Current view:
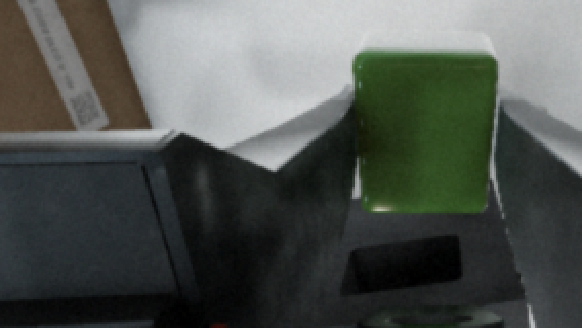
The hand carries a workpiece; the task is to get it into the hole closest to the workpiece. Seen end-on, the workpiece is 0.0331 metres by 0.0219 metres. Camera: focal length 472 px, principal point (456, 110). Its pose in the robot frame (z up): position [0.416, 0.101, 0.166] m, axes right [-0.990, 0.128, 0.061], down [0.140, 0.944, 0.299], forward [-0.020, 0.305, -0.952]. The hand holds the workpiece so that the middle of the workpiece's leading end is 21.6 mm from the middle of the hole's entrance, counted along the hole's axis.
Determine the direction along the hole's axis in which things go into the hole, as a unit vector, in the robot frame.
[0.00, 1.00, 0.00]
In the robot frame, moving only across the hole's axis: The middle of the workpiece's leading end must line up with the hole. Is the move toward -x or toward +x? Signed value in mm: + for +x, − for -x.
9.6
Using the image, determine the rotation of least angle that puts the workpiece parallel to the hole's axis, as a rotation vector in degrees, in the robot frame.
[9, 0, 9]
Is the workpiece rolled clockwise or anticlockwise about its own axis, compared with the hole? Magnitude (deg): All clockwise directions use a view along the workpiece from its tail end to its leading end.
Clockwise, 1 deg
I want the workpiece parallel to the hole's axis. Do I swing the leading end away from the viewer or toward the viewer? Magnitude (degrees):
Toward, 10 deg
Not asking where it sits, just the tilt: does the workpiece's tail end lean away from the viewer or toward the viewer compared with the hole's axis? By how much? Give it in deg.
Toward, 10 deg
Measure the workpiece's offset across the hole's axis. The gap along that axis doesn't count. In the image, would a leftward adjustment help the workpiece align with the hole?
Yes
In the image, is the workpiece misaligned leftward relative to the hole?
No
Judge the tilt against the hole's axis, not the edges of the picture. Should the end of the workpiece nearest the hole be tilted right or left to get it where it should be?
right
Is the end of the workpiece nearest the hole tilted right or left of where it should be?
left
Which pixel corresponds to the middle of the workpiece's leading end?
(424, 192)
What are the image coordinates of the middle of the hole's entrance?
(403, 262)
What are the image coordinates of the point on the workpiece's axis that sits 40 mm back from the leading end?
(426, 57)
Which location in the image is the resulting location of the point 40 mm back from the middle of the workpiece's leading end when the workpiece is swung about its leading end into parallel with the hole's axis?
(401, 52)
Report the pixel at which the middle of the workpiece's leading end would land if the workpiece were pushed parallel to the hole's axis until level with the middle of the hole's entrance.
(435, 258)
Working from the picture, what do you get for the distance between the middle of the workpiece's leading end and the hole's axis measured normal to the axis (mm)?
9.6 mm
